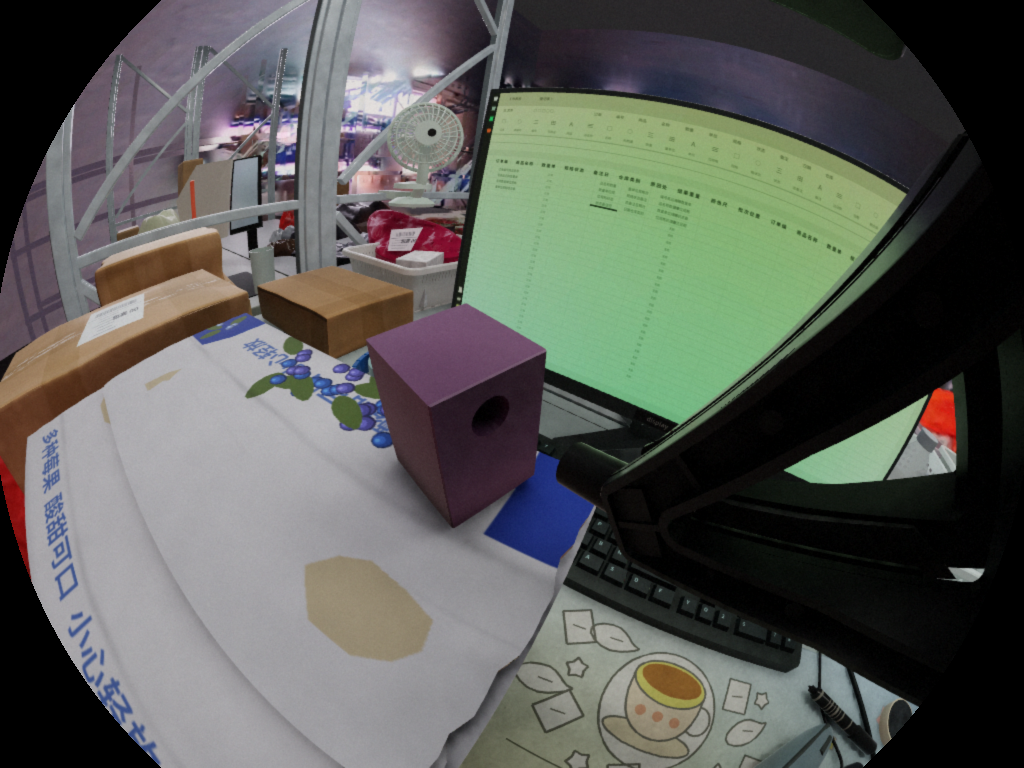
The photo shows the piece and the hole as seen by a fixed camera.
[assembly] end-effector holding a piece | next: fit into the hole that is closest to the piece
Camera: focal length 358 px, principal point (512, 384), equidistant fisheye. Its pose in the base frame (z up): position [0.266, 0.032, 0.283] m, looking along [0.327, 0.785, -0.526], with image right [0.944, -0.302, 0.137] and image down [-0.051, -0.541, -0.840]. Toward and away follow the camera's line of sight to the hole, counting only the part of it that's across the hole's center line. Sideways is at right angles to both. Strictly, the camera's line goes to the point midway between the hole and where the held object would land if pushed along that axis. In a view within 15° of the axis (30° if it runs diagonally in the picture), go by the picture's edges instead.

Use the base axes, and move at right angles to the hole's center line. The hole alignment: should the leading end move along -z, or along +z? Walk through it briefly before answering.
Move down in the image ≈ 3.0 mm, along [-0.67, -0.29, -0.68]
Move farther from the camera ≈ 3.0 mm, along [0.63, 0.27, -0.73]
z: 3.0 × -0.68 + 3.0 × -0.73 = -4.2 mm
=> -z
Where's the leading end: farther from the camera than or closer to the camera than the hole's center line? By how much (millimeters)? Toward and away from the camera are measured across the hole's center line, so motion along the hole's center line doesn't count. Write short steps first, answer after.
Leading end at (571, 463), hole at (491, 416)
Gap along the axis ≈ 23.6 mm
Pushed straight in, it lands at (493, 401)
Its miss has a component of 7.7 px closer to the camera
Scale that way ≈ 2.59 px/mm
Offset = 7.7 / 2.59 = 3.0 mm
=> 3.0 mm closer
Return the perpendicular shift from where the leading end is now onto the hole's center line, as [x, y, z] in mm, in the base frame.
[-0.2, -0.1, -4.2]
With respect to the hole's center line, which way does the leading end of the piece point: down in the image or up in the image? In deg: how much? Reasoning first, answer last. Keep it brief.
Leading end at (571, 463)
10 mm back along its center line: (614, 486)
If it were straight, that would be at (611, 494)
The difference has a component of 7.9 px up in the image
At about 5.63 px/mm, that's 7.9 / 5.63 = 1.4 mm
Its tail end leans asin(1.4 / 10) = 8° that way, so its leading end points down in the image
=> 8° down
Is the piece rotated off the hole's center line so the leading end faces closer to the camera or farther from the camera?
Farther
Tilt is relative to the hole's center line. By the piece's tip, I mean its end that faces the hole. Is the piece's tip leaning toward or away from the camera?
It's leaning away from the camera.
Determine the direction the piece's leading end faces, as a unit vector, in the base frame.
[-0.39, 0.90, -0.21]
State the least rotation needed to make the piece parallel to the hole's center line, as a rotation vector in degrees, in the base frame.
[11, 5, 0]
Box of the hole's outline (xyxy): [471, 395, 509, 436]
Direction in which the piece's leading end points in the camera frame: [-0.67, -0.29, 0.68]
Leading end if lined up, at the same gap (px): (565, 478)
